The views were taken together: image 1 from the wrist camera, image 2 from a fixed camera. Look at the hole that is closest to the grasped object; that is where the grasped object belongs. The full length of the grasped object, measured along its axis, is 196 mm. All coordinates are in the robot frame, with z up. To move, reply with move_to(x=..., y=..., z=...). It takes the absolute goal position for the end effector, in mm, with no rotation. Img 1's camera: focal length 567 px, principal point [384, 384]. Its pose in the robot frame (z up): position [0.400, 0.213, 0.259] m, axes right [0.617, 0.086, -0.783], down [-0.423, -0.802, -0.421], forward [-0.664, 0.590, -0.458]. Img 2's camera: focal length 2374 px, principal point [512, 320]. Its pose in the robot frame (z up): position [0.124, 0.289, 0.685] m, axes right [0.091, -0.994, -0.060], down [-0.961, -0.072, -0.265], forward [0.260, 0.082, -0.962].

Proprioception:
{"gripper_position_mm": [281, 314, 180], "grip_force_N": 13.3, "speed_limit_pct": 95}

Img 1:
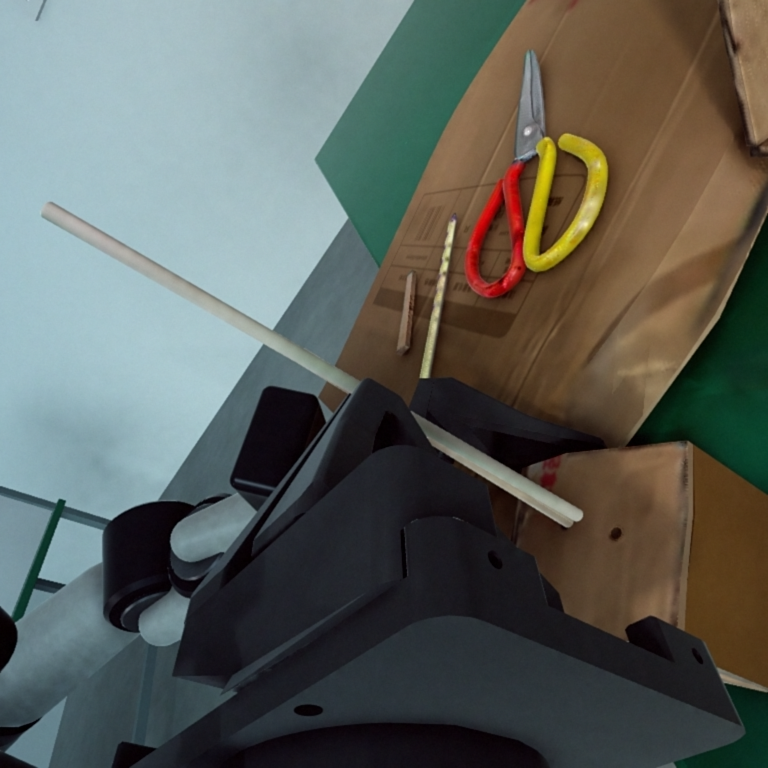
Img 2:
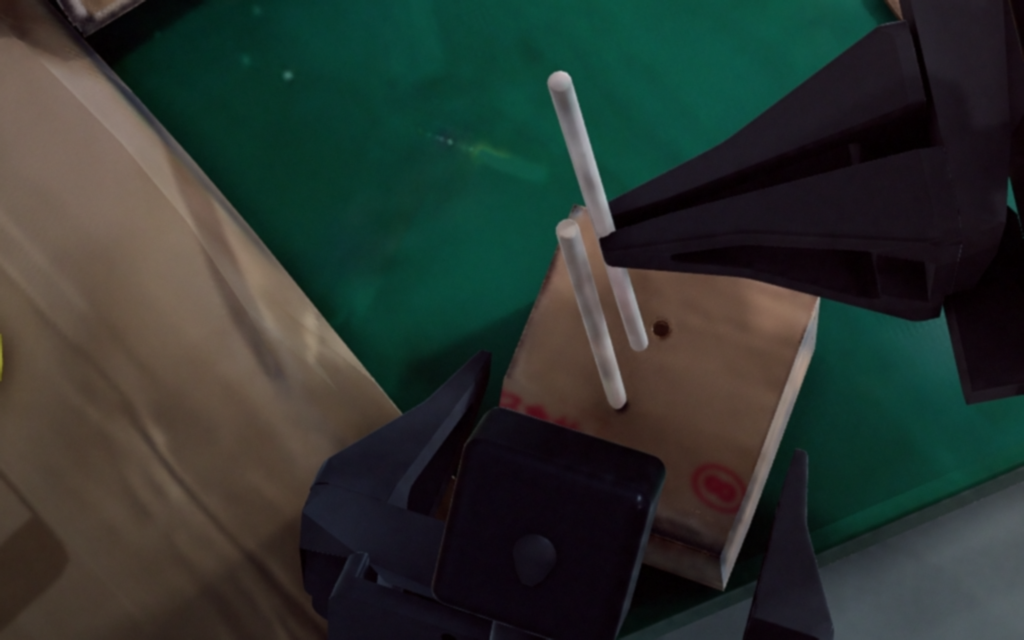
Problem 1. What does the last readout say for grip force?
13.3 N
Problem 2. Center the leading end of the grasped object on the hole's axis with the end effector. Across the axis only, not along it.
move_to(x=288, y=309, z=180)
